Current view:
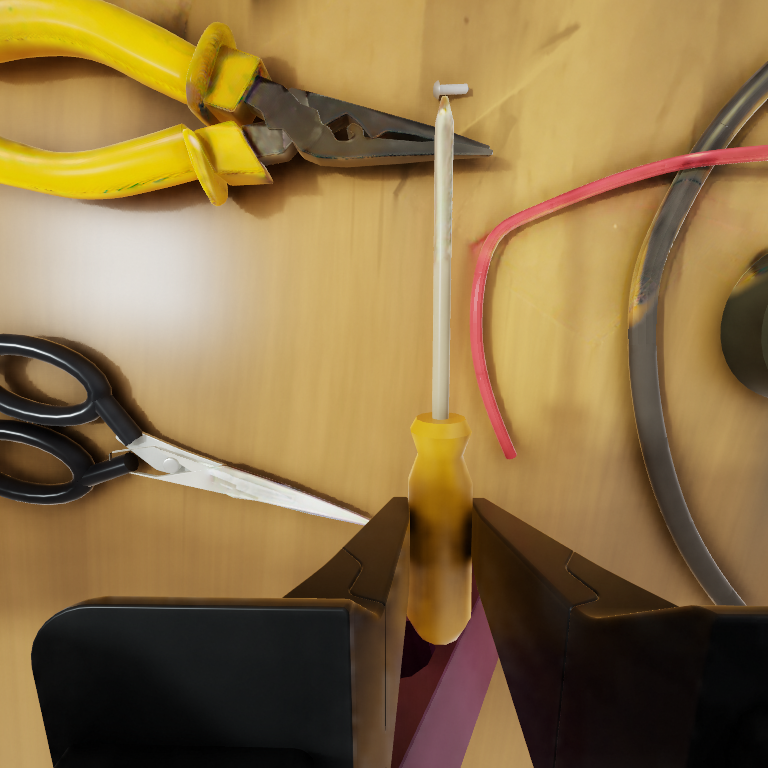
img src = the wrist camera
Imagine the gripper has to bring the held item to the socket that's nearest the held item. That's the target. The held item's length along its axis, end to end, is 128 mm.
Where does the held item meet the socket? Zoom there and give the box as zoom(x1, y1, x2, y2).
zoom(240, 358, 650, 768)
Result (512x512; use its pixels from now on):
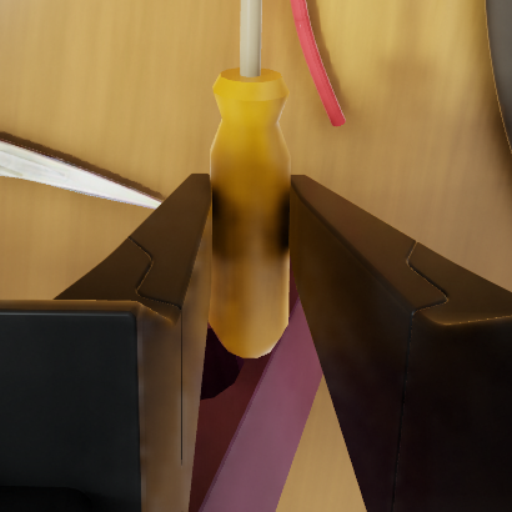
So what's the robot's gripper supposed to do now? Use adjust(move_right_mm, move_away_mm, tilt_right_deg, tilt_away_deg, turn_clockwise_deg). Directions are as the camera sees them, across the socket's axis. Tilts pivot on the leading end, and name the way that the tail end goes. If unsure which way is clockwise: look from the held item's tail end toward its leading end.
adjust(-10.7, 3.4, -13, 1, 0)
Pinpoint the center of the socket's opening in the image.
(201, 362)
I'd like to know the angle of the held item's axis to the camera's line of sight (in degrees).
50
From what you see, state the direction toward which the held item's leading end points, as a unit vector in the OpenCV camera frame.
[0.01, 0.99, 0.17]
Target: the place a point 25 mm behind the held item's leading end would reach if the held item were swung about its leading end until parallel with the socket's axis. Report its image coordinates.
(220, 235)
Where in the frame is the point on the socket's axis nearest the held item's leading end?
(196, 343)
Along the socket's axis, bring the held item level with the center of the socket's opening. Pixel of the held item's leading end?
(251, 359)
